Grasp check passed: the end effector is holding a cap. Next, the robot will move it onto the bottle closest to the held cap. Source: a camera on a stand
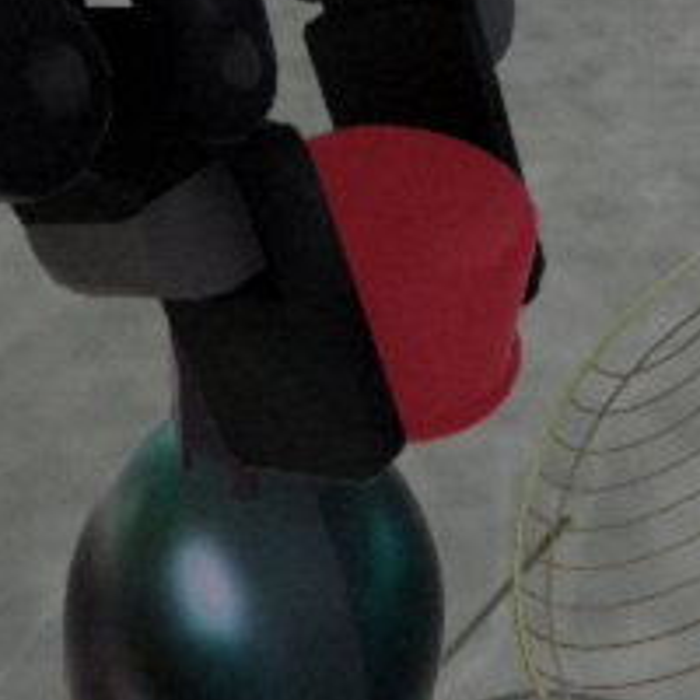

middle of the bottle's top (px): (268, 336)
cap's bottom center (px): (380, 343)
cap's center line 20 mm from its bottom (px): (399, 203)
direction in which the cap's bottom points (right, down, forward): [-0.09, 0.71, 0.70]
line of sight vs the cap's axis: 48°
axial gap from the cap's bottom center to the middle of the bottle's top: 7.6 mm
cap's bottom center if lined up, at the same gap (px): (270, 289)
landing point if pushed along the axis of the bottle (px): (374, 390)
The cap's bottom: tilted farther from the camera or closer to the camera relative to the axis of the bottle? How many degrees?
farther, 1°
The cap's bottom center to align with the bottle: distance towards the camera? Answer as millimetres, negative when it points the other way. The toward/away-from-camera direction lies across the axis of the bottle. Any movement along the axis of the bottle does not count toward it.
-8.4
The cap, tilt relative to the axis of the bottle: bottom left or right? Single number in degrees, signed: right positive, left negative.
0
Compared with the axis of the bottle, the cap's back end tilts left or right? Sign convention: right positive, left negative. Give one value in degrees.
0
